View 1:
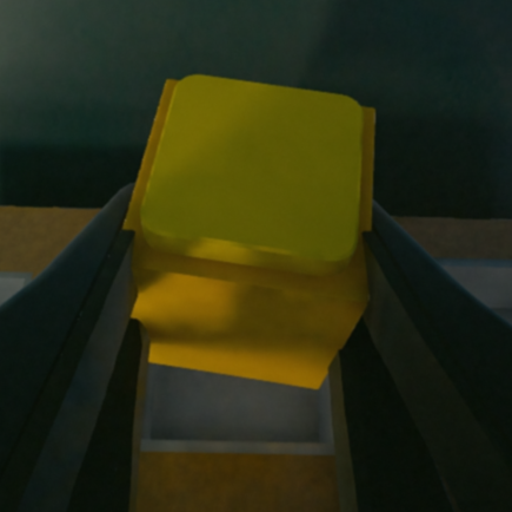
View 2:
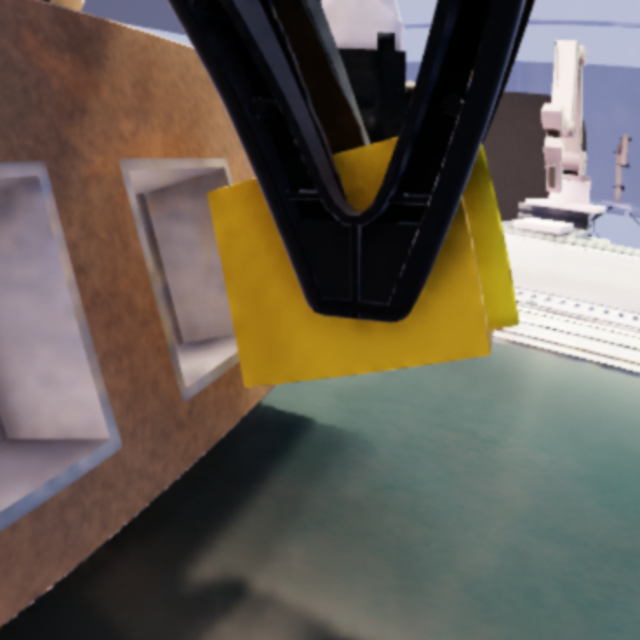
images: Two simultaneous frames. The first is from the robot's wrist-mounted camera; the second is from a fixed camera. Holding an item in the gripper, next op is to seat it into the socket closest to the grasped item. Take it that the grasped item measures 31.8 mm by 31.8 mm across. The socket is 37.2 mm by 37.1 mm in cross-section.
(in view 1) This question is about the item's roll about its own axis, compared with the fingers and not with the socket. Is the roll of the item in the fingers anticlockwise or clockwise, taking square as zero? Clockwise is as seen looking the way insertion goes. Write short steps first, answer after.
Across its leading end, its midline runs from (160, 281) to (325, 306)
Square in the fingers, that would run from (159, 291) to (325, 296)
So it's rolled about 8° clockwise
Answer: clockwise

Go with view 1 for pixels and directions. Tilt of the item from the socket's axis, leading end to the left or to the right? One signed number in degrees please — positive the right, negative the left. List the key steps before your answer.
Leading end at (242, 293)
30 mm back along its center line: (252, 211)
If it were straight, that would be at (248, 209)
The difference has a component of 3.9 px to the right
At about 6.75 px/mm, that's 3.9 / 6.75 = 0.6 mm
Its tail end leans asin(0.6 / 30) = 1° that way, so its leading end points to the left
Answer: -1

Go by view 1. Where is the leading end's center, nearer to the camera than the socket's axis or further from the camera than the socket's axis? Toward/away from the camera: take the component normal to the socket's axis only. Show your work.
View 1: leading end at (242, 293), socket at (238, 343)
View 2: leading end at (265, 283), socket at (208, 262)
Let g be the gap along the axis, d the offset away from view 1's camera, and s the offset to the right in view 1
s ≈ 0.1 mm
In view 1 it looks 9.3 mm out along the axis: 0.34 g + 0.94 d = 9.3
In view 2 it looks 9.3 mm out along the axis: 0.88 g - 0.47 s = 9.3
Solving: g = 10.6 mm, d = 6.1 mm
Answer: further

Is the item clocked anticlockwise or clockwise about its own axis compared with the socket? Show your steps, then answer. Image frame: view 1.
Across its leading end, its midline runs from (160, 281) to (325, 306)
Matched to the socket, that would run from (159, 291) to (325, 296)
So it's rolled about 8° clockwise
Answer: clockwise
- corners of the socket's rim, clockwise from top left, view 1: (154, 258), (325, 263), (337, 443), (135, 439)
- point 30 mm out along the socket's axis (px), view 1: (243, 278)
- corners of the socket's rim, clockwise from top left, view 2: (128, 170), (224, 167), (266, 330), (186, 387)
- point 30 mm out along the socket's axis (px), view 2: (360, 227)
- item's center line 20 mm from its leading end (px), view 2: (370, 261)
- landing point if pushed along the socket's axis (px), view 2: (215, 293)
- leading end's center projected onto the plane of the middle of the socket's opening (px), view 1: (241, 315)

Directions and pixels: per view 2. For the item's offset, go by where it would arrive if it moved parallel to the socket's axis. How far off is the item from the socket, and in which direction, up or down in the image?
6.1 mm down

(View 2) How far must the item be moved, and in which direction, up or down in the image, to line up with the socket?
6.1 mm up
